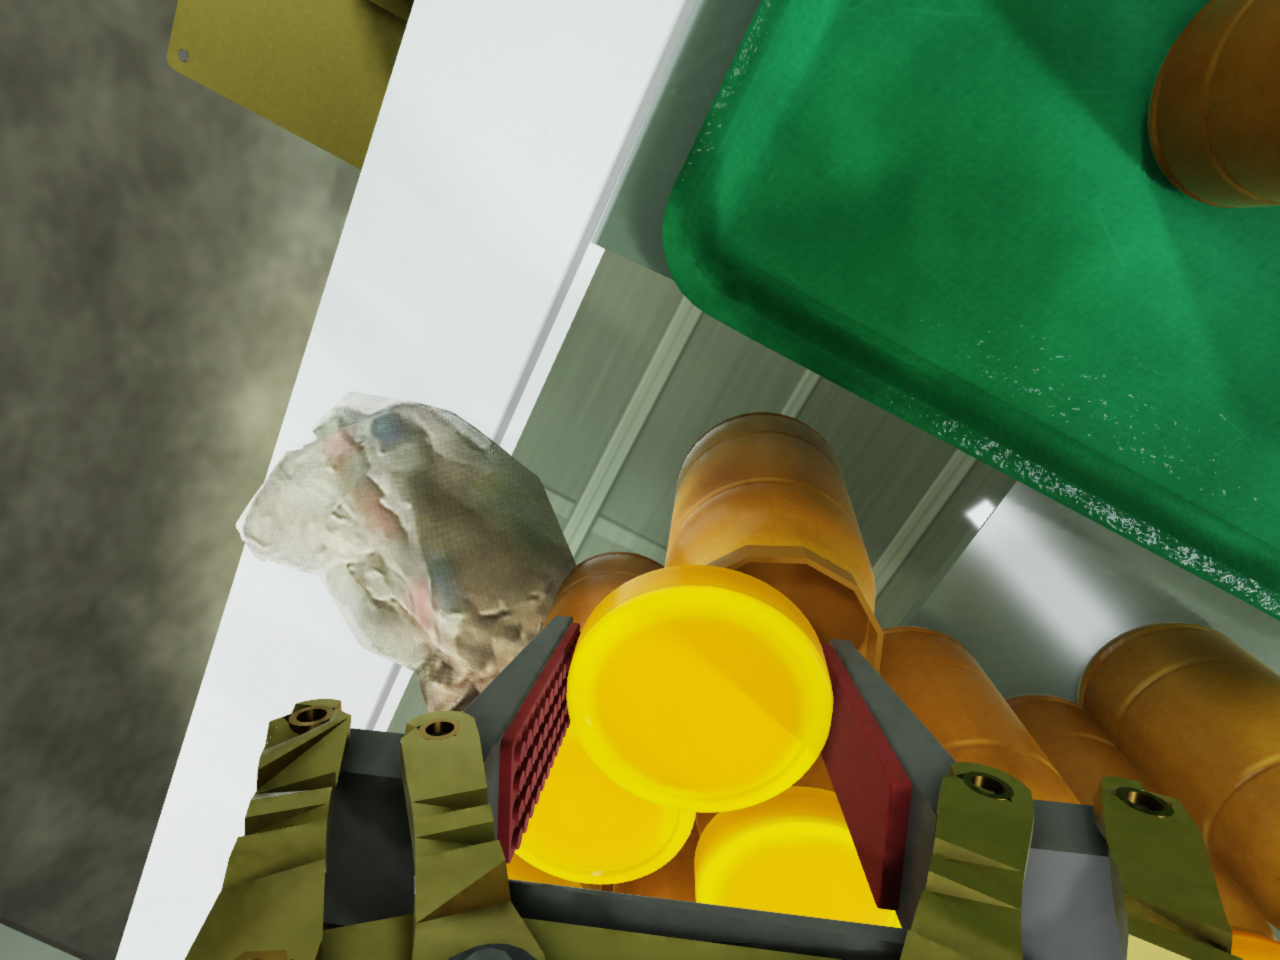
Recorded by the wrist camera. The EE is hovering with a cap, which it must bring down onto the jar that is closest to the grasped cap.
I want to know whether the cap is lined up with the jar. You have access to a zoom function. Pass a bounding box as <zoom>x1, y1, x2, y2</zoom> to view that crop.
<zoom>440, 320, 1070, 950</zoom>
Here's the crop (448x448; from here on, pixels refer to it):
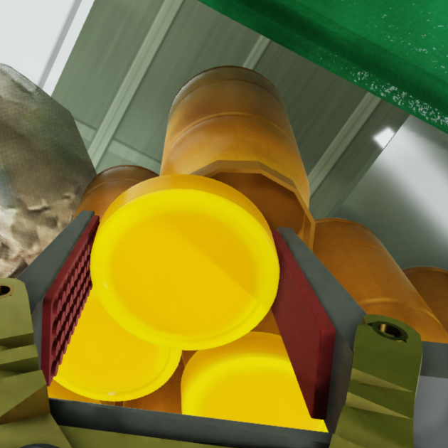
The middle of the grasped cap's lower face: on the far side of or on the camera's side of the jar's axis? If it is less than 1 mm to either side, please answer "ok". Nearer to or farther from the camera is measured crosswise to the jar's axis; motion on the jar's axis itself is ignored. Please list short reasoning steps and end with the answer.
Leading end at (183, 255), jar at (236, 237)
Gap along the axis ≈ 7.8 mm
Pushed straight on, it lands at (183, 241)
Its miss has a component of 1.4 px away from the camera
Scale that way ≈ 2.54 px/mm
Offset = 1.4 / 2.54 = 0.6 mm
=> ok
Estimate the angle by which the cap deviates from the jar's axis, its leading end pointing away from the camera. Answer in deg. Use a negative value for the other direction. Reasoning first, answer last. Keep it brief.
If it were straight, the cap would be seen about 35° from end-on
It's seen about 36° from end-on
Its rear end leans 36 - 35 = 1° away from the camera, so its leading end points towards the camera
=> -1
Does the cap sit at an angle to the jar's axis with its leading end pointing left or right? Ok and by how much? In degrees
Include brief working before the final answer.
Leading end at (183, 255)
10 mm back along its center line: (182, 275)
If it were straight, that would be at (182, 275)
The difference has a component of 0.4 px left
At about 3.26 px/mm, that's 0.4 / 3.26 = 0.1 mm
Its rear end leans asin(0.1 / 10) = 1° that way, so its leading end points right
=> 1° right
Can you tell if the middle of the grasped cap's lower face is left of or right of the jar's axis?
Left
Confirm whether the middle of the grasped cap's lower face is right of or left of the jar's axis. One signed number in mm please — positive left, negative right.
18.3
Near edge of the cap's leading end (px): (173, 174)
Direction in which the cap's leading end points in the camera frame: [0.11, -0.30, 0.95]
